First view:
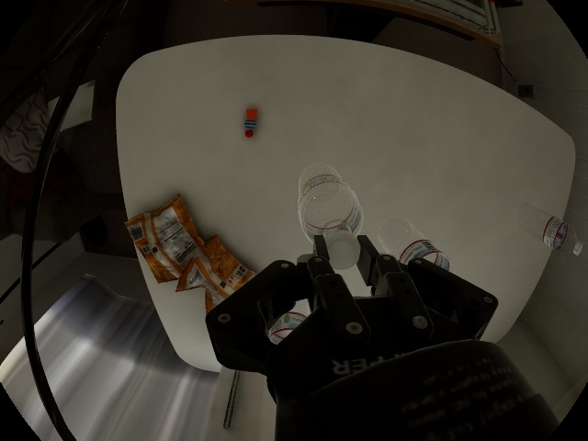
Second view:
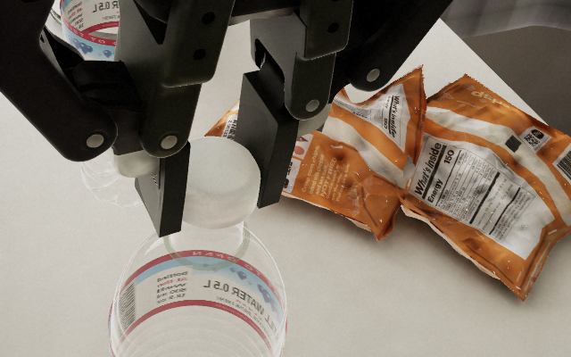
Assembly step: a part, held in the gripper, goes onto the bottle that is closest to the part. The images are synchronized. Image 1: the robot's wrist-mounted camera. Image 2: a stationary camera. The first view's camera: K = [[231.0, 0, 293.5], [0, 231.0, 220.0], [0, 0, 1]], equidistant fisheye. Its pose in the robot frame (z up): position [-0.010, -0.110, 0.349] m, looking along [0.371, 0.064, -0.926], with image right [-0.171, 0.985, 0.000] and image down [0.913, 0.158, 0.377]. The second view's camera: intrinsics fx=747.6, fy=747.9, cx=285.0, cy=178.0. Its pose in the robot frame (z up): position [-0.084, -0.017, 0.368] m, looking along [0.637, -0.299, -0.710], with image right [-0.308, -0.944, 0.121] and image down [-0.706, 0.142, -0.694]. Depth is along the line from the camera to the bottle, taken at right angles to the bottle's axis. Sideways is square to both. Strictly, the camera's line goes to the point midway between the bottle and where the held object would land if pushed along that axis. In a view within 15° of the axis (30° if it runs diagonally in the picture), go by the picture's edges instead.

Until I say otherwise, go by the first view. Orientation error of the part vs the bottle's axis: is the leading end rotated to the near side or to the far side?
far side

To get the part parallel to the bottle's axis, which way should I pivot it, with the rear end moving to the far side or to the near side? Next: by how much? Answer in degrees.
far side, 3 deg

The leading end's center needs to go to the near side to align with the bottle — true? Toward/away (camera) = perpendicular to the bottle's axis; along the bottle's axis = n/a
yes

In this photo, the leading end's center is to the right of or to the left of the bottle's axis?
left

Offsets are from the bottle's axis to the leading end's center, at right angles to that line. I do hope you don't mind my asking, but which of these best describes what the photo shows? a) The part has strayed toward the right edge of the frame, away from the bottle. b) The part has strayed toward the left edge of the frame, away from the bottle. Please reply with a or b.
b
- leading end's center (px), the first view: (339, 247)
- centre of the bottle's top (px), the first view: (339, 241)
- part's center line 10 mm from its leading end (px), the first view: (342, 253)
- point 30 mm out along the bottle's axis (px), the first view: (347, 261)
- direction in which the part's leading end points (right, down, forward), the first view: [0.01, -0.33, 0.94]
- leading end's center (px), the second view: (211, 193)
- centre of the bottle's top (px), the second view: (208, 213)
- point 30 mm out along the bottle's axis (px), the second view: (213, 142)
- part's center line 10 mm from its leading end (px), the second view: (213, 171)
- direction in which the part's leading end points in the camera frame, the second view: [-0.15, 0.66, 0.74]
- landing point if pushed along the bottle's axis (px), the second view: (209, 209)
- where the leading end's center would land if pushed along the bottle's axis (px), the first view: (338, 242)
